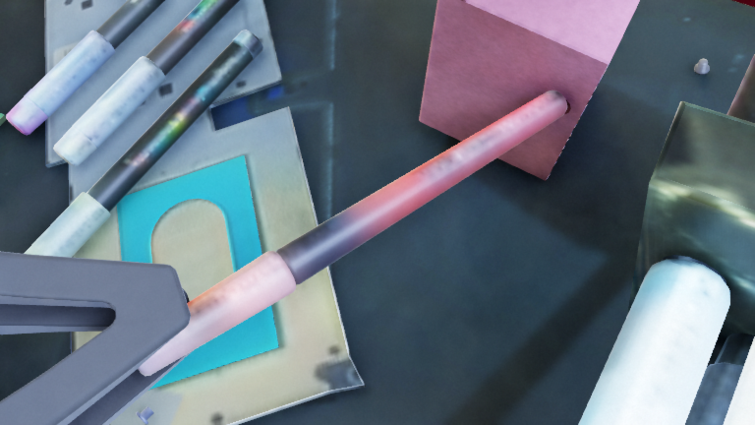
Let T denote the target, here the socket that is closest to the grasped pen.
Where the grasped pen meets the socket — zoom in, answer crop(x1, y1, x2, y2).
crop(480, 50, 630, 200)
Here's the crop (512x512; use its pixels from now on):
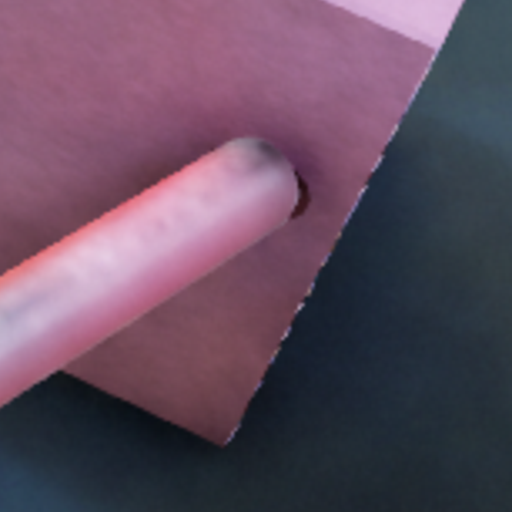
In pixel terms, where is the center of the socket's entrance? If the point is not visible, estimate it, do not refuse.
[255, 183]
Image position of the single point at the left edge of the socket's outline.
[203, 159]
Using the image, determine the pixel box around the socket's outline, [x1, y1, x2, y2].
[202, 145, 310, 220]
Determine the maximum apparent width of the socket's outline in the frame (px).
113
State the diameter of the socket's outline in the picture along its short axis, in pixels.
66
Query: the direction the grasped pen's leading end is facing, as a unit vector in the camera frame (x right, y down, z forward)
[0.81, -0.50, 0.30]
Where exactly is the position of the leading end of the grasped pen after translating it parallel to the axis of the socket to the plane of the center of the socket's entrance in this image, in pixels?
[281, 157]
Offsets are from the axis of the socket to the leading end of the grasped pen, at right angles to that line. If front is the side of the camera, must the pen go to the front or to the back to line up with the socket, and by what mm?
To the back, 4.8 mm.
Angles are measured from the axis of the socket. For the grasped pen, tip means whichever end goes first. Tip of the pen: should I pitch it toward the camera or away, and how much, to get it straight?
Toward, 3°
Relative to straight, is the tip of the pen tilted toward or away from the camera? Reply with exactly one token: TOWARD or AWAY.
AWAY
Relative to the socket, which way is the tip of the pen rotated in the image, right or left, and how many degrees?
Right, 27 degrees
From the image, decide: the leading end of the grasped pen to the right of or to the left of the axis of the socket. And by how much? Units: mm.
0.9 mm right
